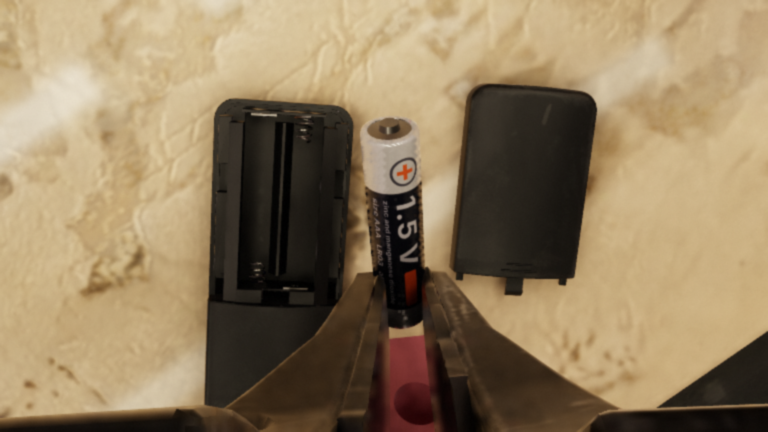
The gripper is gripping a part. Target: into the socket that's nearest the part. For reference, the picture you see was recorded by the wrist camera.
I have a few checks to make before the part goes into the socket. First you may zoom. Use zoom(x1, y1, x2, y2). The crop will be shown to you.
zoom(240, 22, 650, 432)
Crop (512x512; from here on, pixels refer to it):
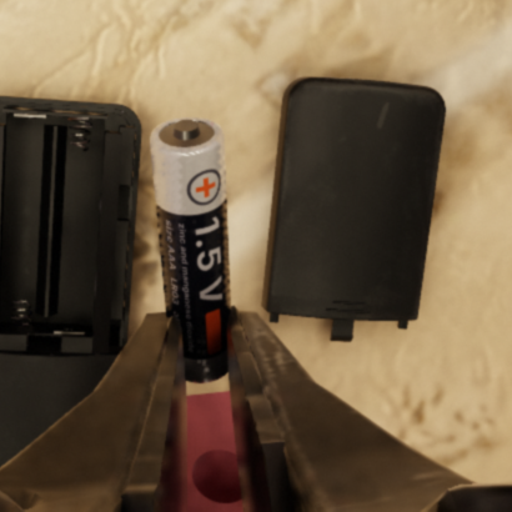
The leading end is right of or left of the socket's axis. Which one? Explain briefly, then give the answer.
Leading end at (202, 362), socket at (222, 475)
Gap along the axis ≈ 24.1 mm
Pushed straight in, it lands at (181, 446)
Its miss has a component of 46.8 px left
Scale that way ≈ 5.55 px/mm
Offset = 46.8 / 5.55 = 8.4 mm
Answer: Left
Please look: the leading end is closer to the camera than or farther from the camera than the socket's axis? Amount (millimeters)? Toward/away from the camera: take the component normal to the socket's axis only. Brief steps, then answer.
Leading end at (202, 362), socket at (222, 475)
Gap along the axis ≈ 24.1 mm
Pushed straight in, it lands at (181, 446)
Its miss has a component of 16.6 px farther from the camera
Scale that way ≈ 4.65 px/mm
Offset = 16.6 / 4.65 = 3.6 mm
Answer: Farther, 3.6 mm
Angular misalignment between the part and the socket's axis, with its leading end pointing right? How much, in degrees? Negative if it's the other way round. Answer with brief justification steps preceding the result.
Leading end at (202, 362)
30 mm back along its center line: (191, 211)
If it were straight, that would be at (234, 228)
The difference has a component of 46.2 px left
At about 6.93 px/mm, that's 46.2 / 6.93 = 6.7 mm
Its tail end leans asin(6.7 / 30) = 13° that way, so its leading end points right
Answer: 13
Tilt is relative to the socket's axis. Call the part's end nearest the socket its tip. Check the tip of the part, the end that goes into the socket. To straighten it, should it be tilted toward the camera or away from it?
Away from it
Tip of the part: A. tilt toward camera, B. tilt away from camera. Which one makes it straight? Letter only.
B
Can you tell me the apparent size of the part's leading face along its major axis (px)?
62 px
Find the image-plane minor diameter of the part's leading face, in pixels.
43 px
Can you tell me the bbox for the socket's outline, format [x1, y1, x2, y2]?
[191, 449, 252, 503]
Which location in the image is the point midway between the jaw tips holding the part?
(197, 305)
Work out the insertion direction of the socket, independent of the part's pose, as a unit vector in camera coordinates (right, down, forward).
[-0.14, 0.73, 0.67]
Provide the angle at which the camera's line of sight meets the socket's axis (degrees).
34°
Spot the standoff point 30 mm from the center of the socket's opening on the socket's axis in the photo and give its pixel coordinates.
(254, 370)
